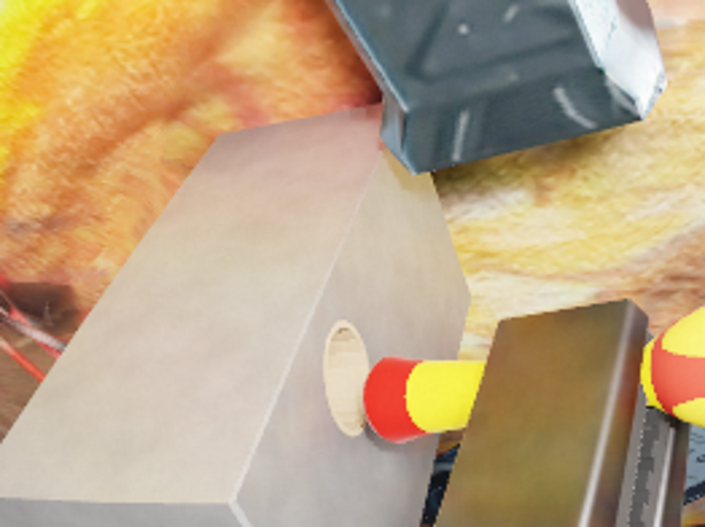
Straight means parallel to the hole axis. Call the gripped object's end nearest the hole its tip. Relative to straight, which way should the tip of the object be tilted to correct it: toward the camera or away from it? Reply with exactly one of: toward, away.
toward

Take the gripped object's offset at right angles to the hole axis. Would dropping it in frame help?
No

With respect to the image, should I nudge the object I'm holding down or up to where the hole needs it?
up

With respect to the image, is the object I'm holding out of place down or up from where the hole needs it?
down
